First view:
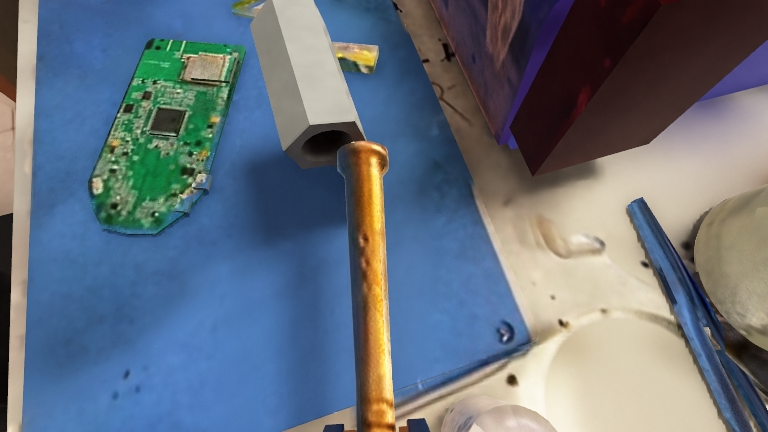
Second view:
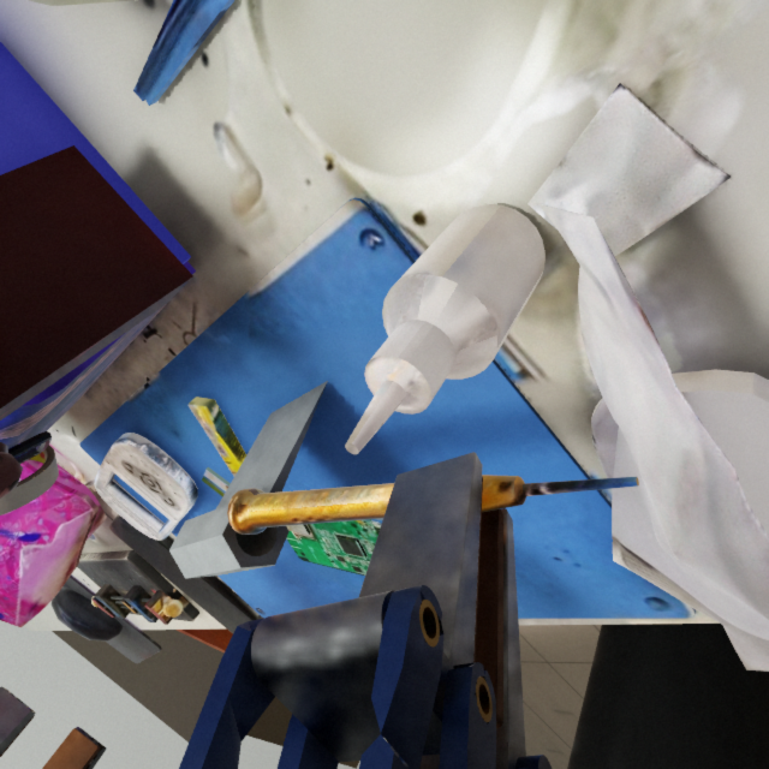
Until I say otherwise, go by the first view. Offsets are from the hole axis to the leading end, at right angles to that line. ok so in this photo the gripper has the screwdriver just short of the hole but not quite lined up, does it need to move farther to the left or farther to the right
farther to the left
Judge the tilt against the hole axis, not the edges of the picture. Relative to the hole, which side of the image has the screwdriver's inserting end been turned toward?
Right
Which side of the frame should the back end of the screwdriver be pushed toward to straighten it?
Right
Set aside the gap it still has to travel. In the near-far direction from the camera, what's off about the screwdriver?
It's too far from the camera.
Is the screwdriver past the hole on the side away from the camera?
Yes
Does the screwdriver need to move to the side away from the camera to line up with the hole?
No
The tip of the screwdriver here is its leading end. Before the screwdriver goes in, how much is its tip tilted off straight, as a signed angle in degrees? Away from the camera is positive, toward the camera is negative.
-5°
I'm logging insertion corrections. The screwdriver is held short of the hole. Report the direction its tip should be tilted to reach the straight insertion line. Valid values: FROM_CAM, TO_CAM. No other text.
FROM_CAM
